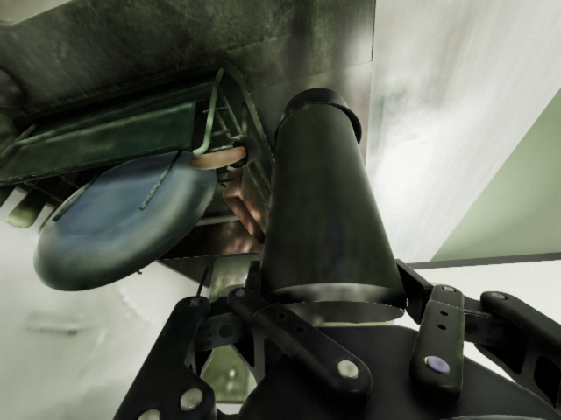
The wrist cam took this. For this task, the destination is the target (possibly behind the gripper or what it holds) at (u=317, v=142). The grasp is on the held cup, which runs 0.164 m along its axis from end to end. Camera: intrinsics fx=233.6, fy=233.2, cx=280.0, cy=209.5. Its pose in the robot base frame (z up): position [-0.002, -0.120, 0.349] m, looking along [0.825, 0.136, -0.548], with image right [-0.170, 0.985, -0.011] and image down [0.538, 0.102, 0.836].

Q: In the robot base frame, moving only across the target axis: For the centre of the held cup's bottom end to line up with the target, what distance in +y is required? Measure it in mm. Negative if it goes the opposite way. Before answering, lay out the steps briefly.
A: Move right ≈ 2.0 mm, along [-0.37, 0.93, 0.00]
Move away from the camera ≈ 9.1 mm, along [0.93, 0.37, 0.00]
y: 2.0 × 0.93 + 9.1 × 0.37 = 5.2 mm
=> 5.2
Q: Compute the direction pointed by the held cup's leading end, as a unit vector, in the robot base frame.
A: [0.02, 0.01, -1.00]
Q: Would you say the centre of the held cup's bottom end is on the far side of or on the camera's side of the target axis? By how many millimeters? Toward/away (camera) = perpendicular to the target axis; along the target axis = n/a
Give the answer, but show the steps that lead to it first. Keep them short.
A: Leading end at (314, 138), target at (317, 142)
Gap along the axis ≈ 4.4 mm
Pushed straight in, it lands at (314, 135)
Its miss has a component of 7.3 px towards the camera
Scale that way ≈ 0.8 px/mm
Offset = 7.3 / 0.8 = 9.1 mm
=> Camera's side, 9.1 mm
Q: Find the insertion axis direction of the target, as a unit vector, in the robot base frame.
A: [0.00, 0.00, -1.00]
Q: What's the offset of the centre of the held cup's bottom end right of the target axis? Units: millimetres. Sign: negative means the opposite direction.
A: -2.0
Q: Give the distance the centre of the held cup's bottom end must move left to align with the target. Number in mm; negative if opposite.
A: -2.0
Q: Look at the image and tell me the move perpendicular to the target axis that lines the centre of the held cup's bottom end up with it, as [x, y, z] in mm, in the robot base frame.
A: [7.7, 5.2, 0.0]
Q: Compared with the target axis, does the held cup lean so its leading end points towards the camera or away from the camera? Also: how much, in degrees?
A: Away, 1°
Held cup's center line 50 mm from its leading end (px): (318, 176)
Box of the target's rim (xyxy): [276, 104, 359, 170]
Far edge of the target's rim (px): (319, 169)
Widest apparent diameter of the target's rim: 84 px
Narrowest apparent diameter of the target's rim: 64 px
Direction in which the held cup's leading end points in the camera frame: [0.02, -0.82, 0.57]
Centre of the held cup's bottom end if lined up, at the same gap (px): (317, 144)
